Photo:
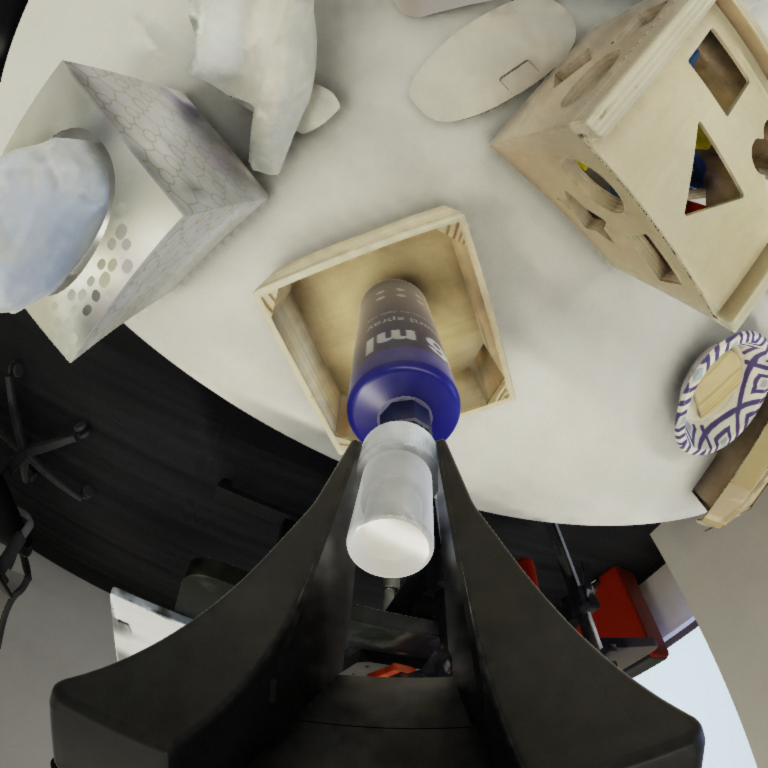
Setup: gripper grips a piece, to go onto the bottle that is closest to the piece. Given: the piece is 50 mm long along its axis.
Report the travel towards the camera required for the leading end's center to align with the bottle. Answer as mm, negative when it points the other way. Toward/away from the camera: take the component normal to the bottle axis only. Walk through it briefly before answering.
Leading end at (399, 456), bottle at (406, 440)
Gap along the axis ≈ 17.1 mm
Pushed straight on, it lands at (397, 428)
Its miss has a component of 12.4 px closer to the camera
Scale that way ≈ 2.04 px/mm
Offset = 12.4 / 2.04 = 6.1 mm
Answer: -6.1
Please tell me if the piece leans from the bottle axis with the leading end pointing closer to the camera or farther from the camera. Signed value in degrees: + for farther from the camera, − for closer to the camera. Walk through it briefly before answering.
Leading end at (399, 456)
50 mm back along its center line: (389, 548)
If it were straight, that would be at (408, 576)
The difference has a component of 24.5 px closer to the camera
At about 2.21 px/mm, that's 24.5 / 2.21 = 11.1 mm
Its tail end leans asin(11.1 / 50) = 13° that way, so its leading end points farther from the camera
Answer: 13
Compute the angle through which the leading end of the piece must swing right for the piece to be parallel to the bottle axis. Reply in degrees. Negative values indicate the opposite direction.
-4
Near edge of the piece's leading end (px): (396, 420)
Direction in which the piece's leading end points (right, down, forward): [0.08, -0.29, 0.95]
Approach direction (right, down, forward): [-0.02, -0.49, 0.87]
